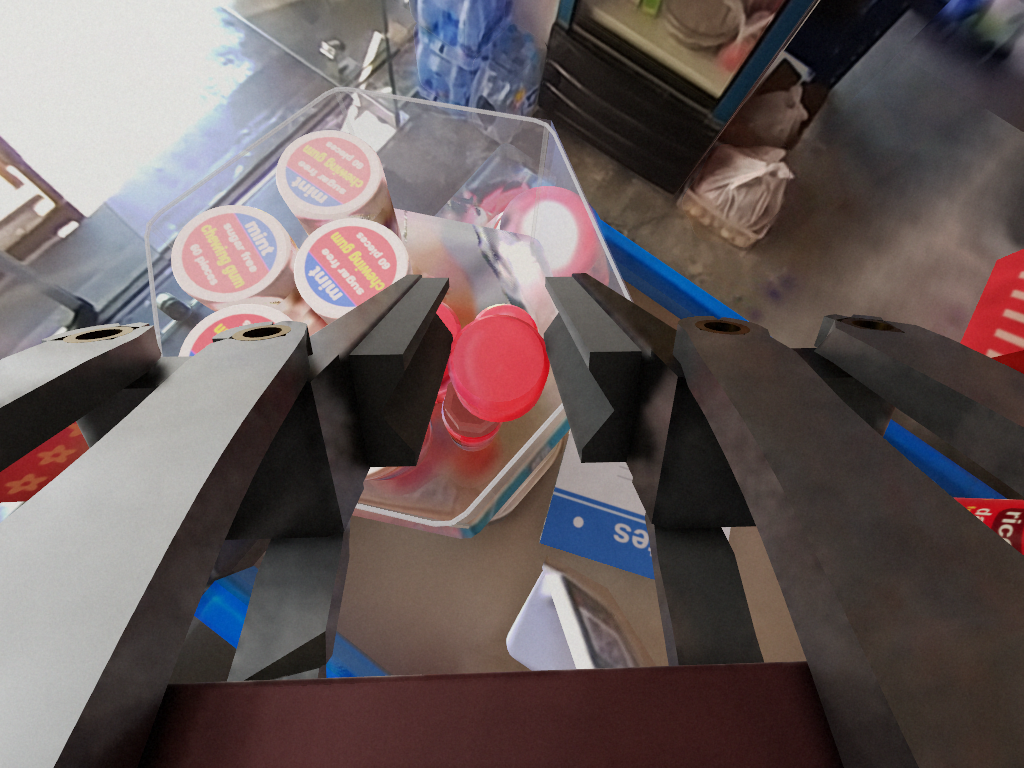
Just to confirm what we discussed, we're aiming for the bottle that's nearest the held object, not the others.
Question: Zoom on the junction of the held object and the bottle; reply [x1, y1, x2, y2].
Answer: [400, 310, 580, 490]
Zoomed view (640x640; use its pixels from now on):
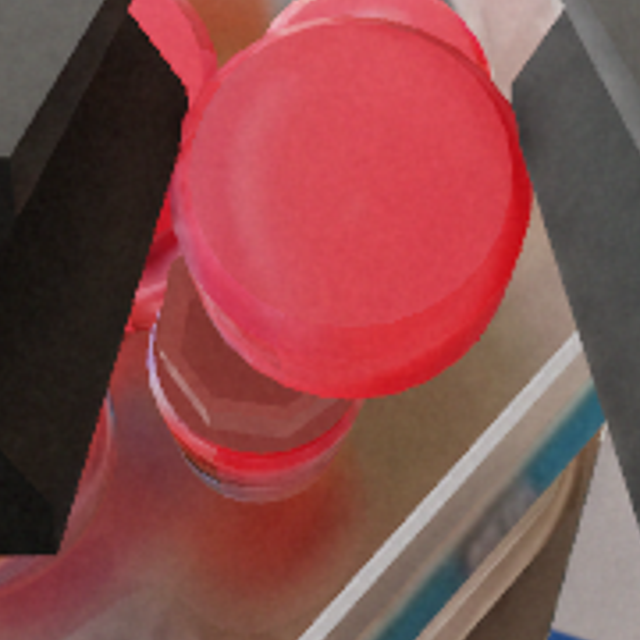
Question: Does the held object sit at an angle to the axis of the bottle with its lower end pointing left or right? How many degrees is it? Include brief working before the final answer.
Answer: Lower end at (352, 241)
20 mm back along its center line: (351, 167)
If it were straight, that would be at (368, 178)
The difference has a component of 17.6 px left
At about 12.96 px/mm, that's 17.6 / 12.96 = 1.4 mm
Its top leans asin(1.4 / 20) = 4° that way, so its lower end points right
So: Right, 4°
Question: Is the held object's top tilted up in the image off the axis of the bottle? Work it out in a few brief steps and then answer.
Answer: Lower end at (352, 241)
20 mm back along its center line: (351, 167)
If it were straight, that would be at (368, 178)
The difference has a component of 10.5 px up in the image
At about 12.45 px/mm, that's 10.5 / 12.45 = 0.8 mm
Its top leans asin(0.8 / 20) = 2° that way, so its lower end points down in the image
So: Yes
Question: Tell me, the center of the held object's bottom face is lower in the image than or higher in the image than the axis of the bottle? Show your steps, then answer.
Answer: Lower end at (352, 241), bottle at (262, 317)
Gap along the axis ≈ 32.1 mm
Pushed straight on, it lands at (333, 311)
Its miss has a component of 6.5 px up in the image
Scale that way ≈ 8.82 px/mm
Offset = 6.5 / 8.82 = 0.7 mm
So: Higher
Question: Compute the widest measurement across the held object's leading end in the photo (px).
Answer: 319 px
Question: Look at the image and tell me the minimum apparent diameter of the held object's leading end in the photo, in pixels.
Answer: 304 px
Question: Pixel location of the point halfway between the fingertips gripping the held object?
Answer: (347, 5)
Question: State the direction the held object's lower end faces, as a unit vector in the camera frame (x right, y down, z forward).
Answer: [-0.03, 0.27, 0.96]
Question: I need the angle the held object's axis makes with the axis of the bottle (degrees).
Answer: 5°
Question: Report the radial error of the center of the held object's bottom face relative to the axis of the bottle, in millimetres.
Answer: 8.0 mm
